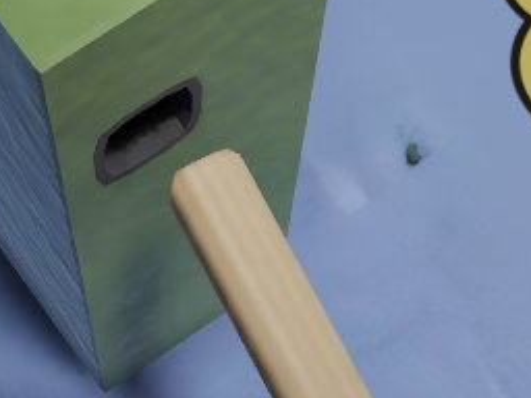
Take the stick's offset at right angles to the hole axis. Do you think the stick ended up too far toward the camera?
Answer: Yes
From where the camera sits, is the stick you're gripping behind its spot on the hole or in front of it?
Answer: In front
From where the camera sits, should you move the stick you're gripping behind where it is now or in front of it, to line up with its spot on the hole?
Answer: Behind
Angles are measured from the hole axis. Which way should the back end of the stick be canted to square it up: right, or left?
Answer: It should be canted right.
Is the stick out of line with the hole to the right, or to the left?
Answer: right
